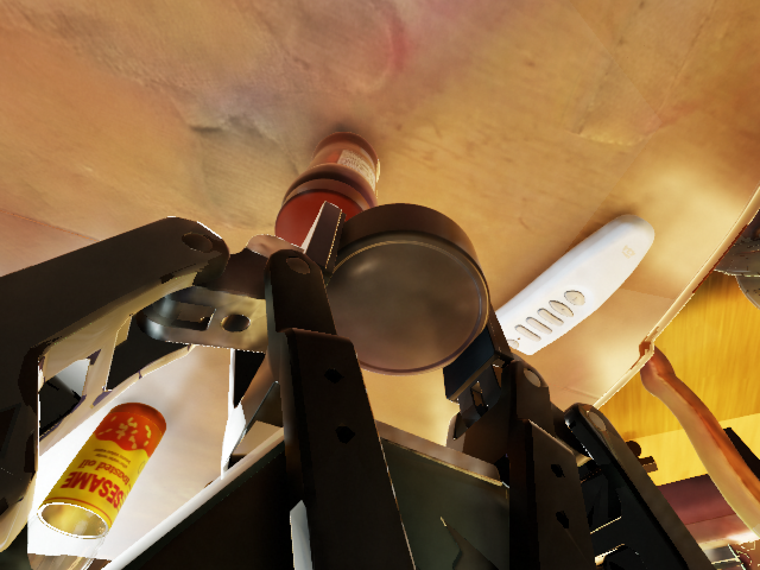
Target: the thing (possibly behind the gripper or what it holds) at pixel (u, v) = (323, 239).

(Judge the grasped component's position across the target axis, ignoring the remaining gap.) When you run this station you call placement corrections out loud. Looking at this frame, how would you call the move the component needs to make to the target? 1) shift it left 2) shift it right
1
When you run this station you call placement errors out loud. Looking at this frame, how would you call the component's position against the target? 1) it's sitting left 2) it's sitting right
2
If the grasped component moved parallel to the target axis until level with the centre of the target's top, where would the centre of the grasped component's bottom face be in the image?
(395, 227)
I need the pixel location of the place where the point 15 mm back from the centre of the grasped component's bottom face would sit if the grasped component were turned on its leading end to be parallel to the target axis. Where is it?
(400, 304)
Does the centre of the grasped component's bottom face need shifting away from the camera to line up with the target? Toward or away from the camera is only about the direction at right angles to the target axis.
yes
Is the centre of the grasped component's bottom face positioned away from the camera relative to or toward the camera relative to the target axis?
toward
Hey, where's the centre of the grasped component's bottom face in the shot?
(398, 277)
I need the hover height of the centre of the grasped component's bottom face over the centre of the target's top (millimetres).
38 mm
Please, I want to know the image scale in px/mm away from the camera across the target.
2.2
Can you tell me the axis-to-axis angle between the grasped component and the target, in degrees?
2°
